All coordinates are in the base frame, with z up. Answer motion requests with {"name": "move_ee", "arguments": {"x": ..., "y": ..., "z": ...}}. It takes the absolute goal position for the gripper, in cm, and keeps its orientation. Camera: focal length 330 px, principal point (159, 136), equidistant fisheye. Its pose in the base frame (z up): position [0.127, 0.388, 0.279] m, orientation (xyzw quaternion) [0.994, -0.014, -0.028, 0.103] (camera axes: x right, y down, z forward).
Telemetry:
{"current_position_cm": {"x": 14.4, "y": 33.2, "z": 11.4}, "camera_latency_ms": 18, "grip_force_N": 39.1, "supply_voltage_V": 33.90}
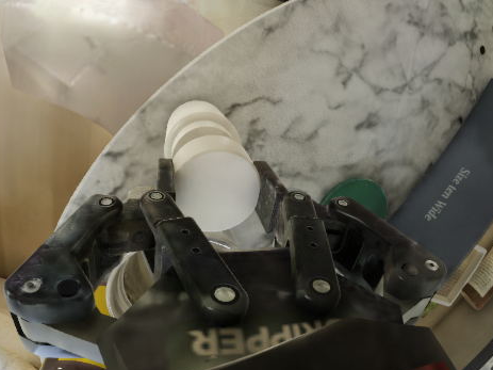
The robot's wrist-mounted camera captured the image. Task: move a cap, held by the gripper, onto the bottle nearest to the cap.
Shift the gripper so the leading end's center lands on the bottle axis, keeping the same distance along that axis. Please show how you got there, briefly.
Now at {"x": 14.4, "y": 33.2, "z": 11.4}
Move by {"x": -0.1, "y": 0.3, "z": 0.0}
x: 14.4 - 0.1 = 14.3
y: 33.2 + 0.3 = 33.5
z: 11.4 + 0.0 = 11.4
Answer: {"name": "move_ee", "arguments": {"x": 14.3, "y": 33.5, "z": 11.4}}
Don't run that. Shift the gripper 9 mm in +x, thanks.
{"name": "move_ee", "arguments": {"x": 15.3, "y": 33.2, "z": 11.4}}
